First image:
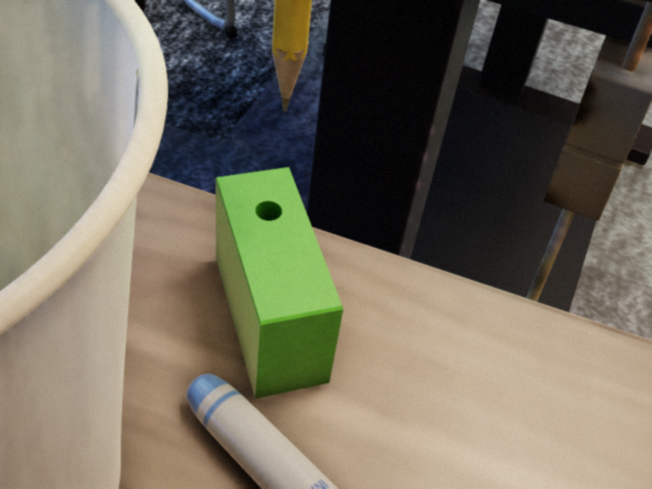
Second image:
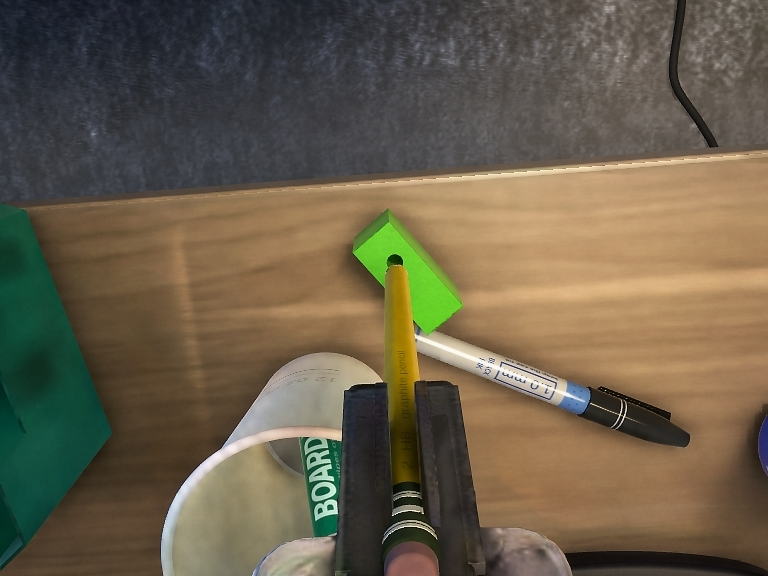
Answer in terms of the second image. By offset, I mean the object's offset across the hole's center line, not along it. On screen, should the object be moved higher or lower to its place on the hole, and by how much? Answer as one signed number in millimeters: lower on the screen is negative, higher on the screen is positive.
-5.4 mm
